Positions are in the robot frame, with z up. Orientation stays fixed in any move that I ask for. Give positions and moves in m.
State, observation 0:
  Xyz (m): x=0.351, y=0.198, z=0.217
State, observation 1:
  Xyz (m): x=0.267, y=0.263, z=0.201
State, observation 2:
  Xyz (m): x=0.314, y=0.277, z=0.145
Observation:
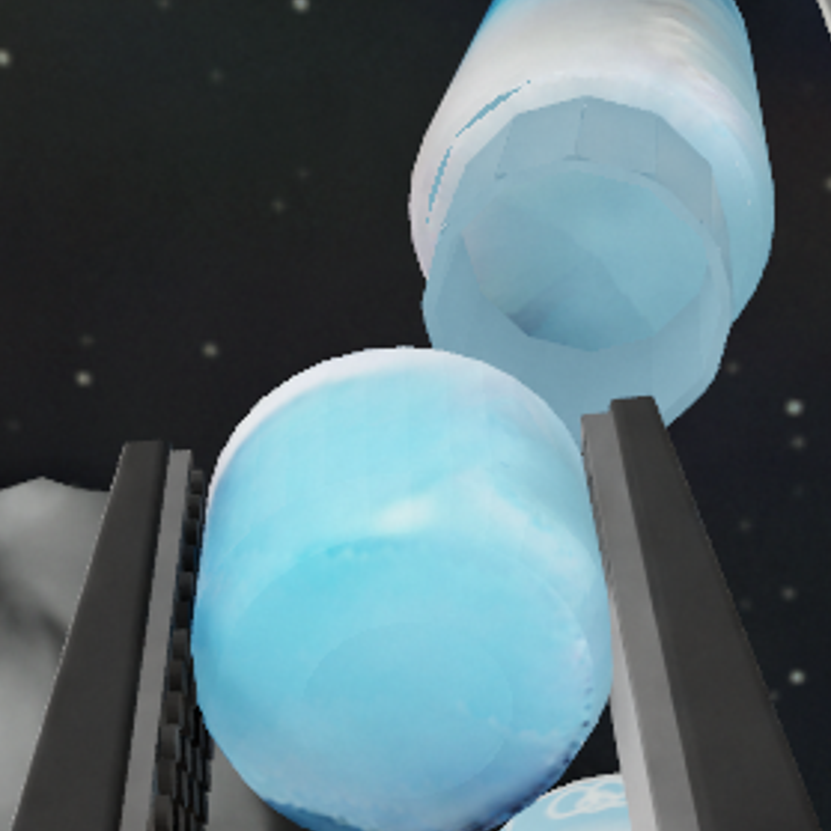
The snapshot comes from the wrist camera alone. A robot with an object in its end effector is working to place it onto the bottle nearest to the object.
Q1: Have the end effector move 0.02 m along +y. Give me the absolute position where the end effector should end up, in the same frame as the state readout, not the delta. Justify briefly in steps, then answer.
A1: Now at x=0.314, y=0.277, z=0.145
Move by x=0.000, y=0.020, z=0.000
x: 0.314 + 0.000 = 0.314
y: 0.277 + 0.020 = 0.297
z: 0.145 + 0.000 = 0.145
=> x=0.314, y=0.297, z=0.145
